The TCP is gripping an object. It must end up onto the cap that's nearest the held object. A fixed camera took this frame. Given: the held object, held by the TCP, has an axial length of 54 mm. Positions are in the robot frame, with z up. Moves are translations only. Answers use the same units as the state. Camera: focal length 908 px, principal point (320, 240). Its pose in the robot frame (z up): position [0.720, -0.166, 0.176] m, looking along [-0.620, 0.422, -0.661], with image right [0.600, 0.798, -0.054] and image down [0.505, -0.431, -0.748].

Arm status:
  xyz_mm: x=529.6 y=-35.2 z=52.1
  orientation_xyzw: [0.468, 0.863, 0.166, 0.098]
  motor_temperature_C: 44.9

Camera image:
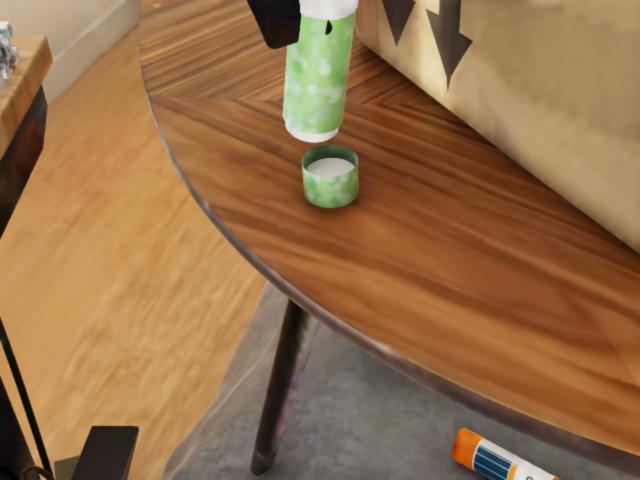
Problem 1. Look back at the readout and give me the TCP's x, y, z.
x=529.6 y=-35.2 z=52.1
